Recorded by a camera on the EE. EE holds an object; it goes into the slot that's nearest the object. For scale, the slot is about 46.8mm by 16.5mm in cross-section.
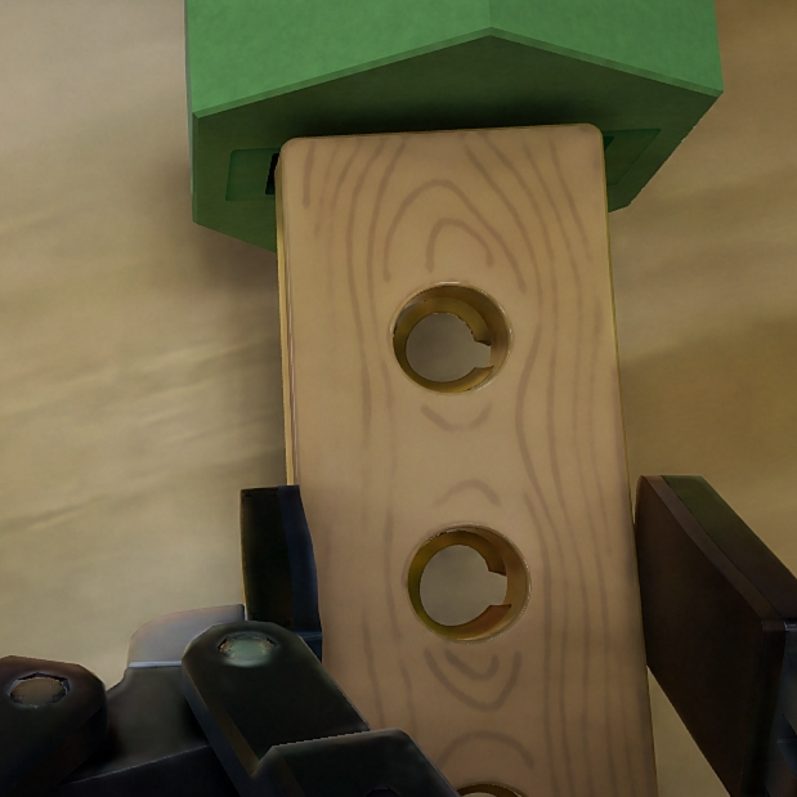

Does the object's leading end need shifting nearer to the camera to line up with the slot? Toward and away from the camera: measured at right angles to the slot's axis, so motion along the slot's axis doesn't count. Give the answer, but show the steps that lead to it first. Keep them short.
Leading end at (432, 135), slot at (433, 166)
Gap along the axis ≈ 2.1 mm
Pushed straight in, it lands at (431, 120)
Its miss has a component of 46.1 px nearer to the camera
Scale that way ≈ 2.9 px/mm
Offset = 46.1 / 2.9 = 15.9 mm
So: no
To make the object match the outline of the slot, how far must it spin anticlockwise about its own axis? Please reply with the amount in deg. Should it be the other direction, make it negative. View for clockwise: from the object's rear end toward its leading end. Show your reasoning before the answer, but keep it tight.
Across its leading end, its midline runs from (278, 141) to (587, 129)
Matched to the slot, that would run from (278, 140) to (586, 130)
So it's rolled about 1° anticlockwise
So: -1
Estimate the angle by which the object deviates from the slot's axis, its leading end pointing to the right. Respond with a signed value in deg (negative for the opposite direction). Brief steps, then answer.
Leading end at (432, 135)
50 mm back along its center line: (457, 517)
If it were straight, that would be at (461, 517)
The difference has a component of 4.1 px to the left
At about 8.21 px/mm, that's 4.1 / 8.21 = 0.5 mm
Its rear end leans asin(0.5 / 50) = 1° that way, so its leading end points to the right
So: 1
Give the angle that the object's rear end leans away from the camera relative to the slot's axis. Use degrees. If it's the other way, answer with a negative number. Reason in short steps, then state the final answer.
If it were straight, the object would be seen about 67° from end-on
It's seen about 67° from end-on
Its rear end leans 67 - 67 = 0°
So: 0
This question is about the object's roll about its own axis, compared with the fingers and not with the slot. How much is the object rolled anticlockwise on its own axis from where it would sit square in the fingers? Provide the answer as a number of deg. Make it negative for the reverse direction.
0
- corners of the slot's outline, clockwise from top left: (271, 150), (615, 136), (582, 182), (265, 195)
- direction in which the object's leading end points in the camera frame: [-0.04, -0.99, 0.17]
